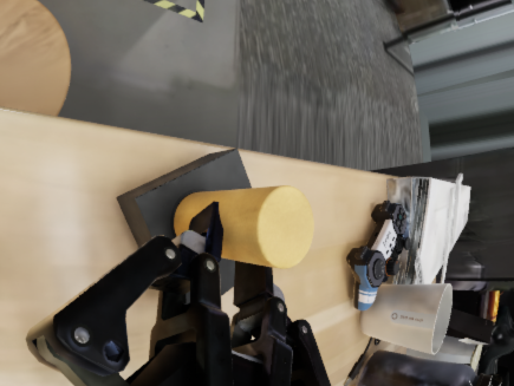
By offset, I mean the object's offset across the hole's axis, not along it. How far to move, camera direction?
4 mm away from the camera.
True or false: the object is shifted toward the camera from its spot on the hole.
True
